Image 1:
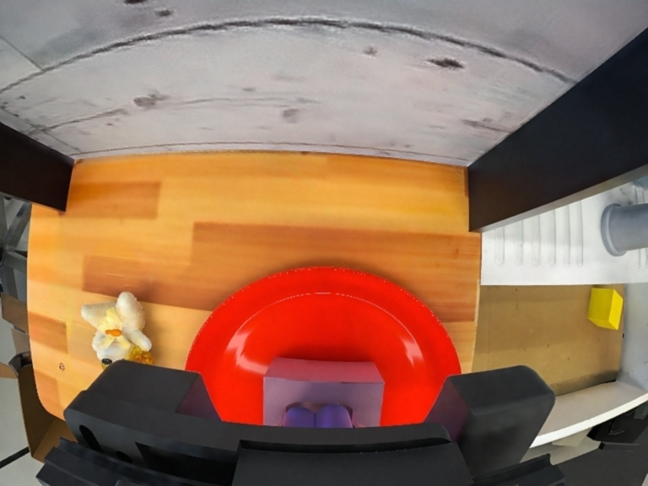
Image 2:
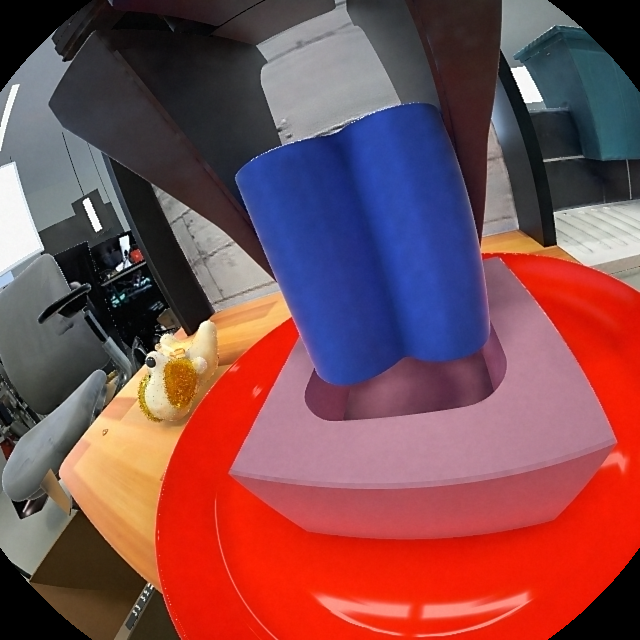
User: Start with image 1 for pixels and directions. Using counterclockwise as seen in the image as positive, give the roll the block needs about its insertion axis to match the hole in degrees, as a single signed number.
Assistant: -8.1
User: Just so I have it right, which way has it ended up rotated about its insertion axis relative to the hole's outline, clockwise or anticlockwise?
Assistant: Anticlockwise
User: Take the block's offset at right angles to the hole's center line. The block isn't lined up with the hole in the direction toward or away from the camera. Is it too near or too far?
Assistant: Too near
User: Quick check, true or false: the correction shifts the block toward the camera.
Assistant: False
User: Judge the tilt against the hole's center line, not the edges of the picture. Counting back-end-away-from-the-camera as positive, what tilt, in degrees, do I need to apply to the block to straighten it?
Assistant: 5.8 degrees
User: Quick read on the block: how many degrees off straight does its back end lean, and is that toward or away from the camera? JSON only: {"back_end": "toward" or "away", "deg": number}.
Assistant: {"back_end": "toward", "deg": 5.8}
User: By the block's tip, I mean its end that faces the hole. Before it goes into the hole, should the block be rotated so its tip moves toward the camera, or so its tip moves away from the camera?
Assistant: It should be rotated so its tip moves toward the camera.
